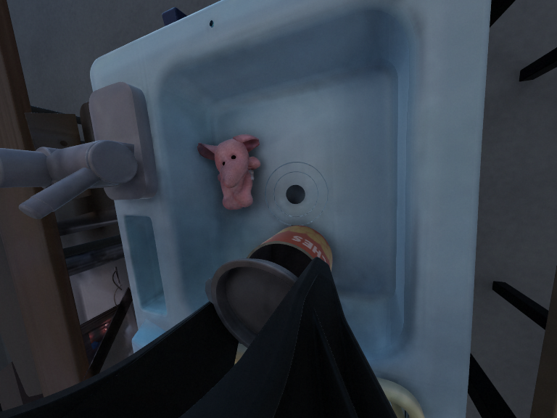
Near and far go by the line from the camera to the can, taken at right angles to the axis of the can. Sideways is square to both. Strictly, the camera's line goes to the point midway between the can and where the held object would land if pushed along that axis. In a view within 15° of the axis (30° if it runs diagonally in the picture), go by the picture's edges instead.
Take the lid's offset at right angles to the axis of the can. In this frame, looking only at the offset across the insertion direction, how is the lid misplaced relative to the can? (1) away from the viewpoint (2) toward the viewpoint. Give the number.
2
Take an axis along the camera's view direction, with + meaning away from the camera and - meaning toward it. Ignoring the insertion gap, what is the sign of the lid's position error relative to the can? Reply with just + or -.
-
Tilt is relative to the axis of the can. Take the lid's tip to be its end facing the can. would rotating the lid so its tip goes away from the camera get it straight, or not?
yes
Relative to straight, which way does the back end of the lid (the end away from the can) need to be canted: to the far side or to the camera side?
Camera side
